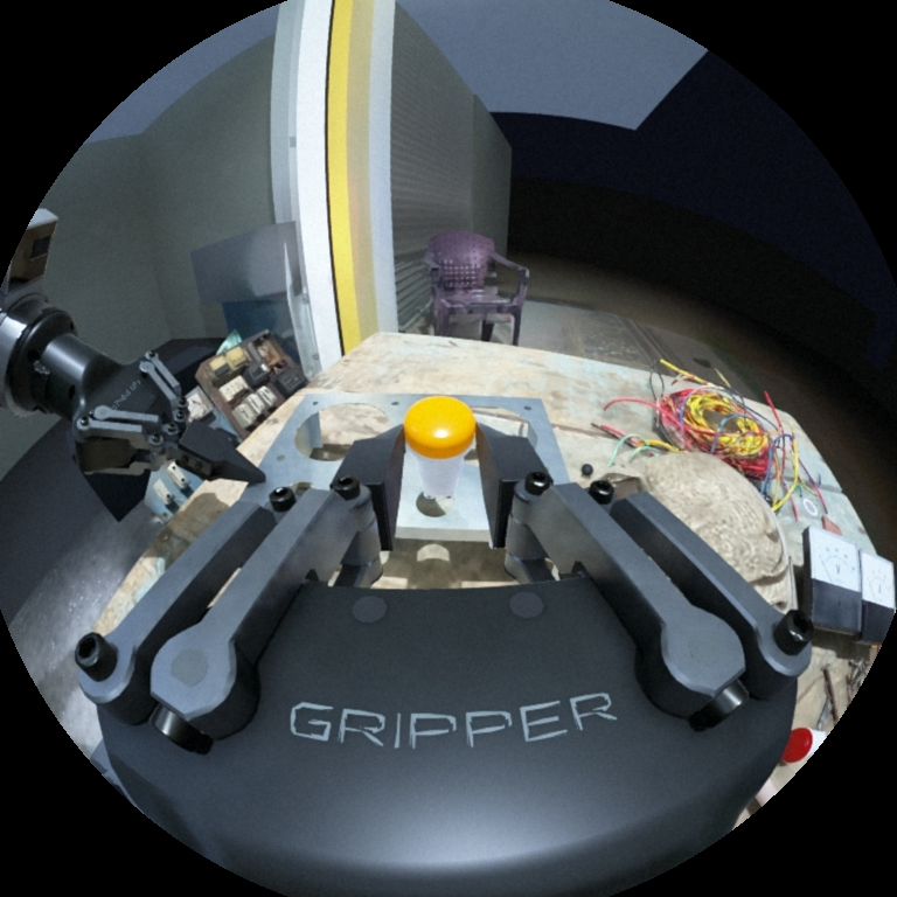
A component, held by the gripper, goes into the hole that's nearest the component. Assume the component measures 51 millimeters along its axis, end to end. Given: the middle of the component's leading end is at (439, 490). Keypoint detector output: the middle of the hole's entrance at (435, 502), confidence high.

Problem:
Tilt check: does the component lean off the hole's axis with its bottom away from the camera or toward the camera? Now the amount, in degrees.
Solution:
Away, 9°
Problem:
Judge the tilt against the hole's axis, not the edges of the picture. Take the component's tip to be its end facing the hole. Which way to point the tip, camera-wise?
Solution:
Toward the camera.
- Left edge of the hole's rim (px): (415, 502)
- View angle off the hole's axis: 41°
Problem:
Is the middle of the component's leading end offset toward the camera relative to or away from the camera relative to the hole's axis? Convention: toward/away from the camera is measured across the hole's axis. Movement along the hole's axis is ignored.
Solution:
Toward
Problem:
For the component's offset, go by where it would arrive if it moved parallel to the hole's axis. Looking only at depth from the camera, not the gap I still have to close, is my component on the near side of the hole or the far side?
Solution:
It's on the near side.
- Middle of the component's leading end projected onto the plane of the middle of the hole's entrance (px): (439, 516)
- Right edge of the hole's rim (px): (454, 501)
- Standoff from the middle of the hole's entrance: 20.2 mm
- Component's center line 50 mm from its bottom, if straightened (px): (439, 401)
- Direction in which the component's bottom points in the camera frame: [-0.02, 0.66, 0.76]
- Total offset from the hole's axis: 10.3 mm
